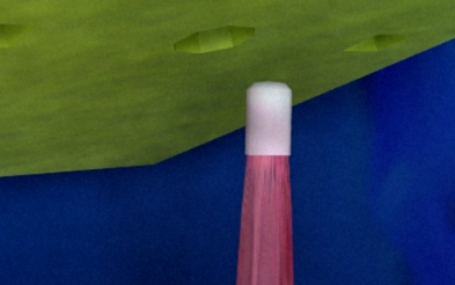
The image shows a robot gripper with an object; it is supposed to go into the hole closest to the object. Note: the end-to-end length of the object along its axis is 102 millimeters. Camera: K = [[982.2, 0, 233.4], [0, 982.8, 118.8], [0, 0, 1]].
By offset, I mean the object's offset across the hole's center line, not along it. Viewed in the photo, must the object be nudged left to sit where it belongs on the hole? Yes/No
Yes
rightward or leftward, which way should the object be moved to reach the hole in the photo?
leftward
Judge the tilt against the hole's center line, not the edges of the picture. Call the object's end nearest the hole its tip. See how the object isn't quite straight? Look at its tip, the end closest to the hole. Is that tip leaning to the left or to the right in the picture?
Right
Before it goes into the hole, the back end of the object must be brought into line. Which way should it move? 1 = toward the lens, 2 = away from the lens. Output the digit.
1
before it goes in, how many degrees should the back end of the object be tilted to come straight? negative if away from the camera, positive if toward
+10°
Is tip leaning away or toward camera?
toward
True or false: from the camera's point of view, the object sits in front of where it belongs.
False
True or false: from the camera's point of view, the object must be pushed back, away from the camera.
False
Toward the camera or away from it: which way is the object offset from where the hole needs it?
Away
